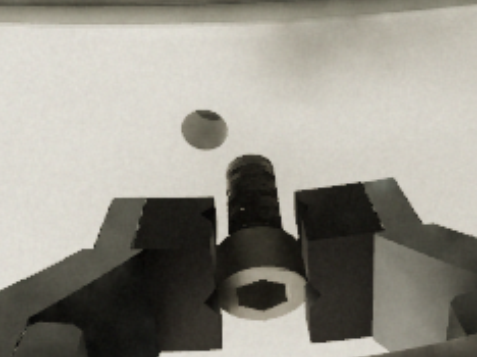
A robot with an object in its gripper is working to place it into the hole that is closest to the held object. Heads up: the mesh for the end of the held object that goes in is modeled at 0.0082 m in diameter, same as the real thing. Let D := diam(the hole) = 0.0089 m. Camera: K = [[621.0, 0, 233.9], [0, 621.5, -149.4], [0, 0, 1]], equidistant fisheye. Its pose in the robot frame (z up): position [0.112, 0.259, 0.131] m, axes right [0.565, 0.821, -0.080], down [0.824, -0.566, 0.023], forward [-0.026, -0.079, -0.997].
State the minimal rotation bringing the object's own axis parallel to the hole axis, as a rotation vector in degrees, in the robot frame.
[0, -12, 0]
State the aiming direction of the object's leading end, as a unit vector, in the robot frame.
[-0.20, -0.01, -0.98]
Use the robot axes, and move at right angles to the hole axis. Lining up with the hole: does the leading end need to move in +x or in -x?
-x
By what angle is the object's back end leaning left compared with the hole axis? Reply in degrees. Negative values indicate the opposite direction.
-8
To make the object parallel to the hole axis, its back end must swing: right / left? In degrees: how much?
8° left
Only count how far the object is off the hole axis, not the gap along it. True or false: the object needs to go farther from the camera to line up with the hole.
True
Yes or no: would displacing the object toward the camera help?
No
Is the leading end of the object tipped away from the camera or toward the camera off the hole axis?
Toward
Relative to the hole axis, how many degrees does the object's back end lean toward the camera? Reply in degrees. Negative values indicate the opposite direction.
-8
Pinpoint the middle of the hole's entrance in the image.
[204, 130]
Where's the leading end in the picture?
[249, 170]
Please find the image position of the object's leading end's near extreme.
[254, 151]
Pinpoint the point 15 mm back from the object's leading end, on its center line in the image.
[255, 230]
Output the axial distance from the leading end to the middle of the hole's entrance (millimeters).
16.2
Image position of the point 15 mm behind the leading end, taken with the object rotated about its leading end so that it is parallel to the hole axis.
[243, 218]
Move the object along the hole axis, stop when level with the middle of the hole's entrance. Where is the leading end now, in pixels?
[254, 128]
